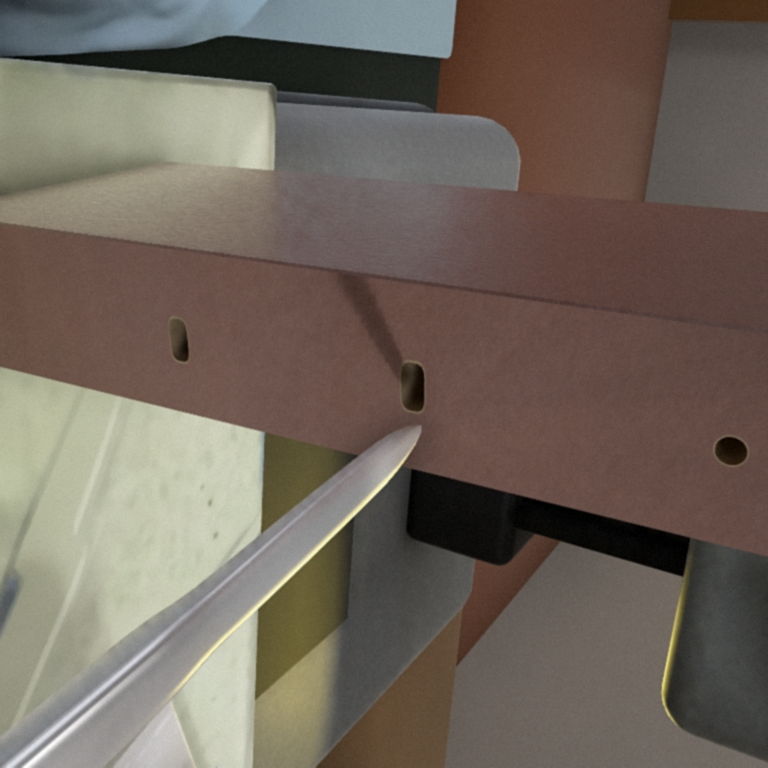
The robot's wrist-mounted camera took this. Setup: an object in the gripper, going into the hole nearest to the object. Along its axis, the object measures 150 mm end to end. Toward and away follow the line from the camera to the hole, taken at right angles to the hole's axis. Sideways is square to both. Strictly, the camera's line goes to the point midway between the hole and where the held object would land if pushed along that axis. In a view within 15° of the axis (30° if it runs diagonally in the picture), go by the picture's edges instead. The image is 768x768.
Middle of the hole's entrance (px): [412, 387]
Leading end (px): [420, 428]
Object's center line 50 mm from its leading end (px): [175, 645]
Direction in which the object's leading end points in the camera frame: [0.40, -0.28, 0.87]
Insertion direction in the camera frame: [0.49, -0.34, 0.81]
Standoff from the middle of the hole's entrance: 2.5 mm
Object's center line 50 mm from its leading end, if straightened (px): [132, 670]
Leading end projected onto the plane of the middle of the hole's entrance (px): [429, 420]

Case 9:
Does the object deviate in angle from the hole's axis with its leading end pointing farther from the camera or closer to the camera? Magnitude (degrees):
Farther, 7°

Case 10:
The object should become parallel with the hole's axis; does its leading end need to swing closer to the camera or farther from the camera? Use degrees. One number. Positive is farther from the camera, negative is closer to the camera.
-7

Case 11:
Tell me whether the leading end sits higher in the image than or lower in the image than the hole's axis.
Lower

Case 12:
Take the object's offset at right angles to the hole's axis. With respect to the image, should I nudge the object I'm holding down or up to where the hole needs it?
up
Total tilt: 7°
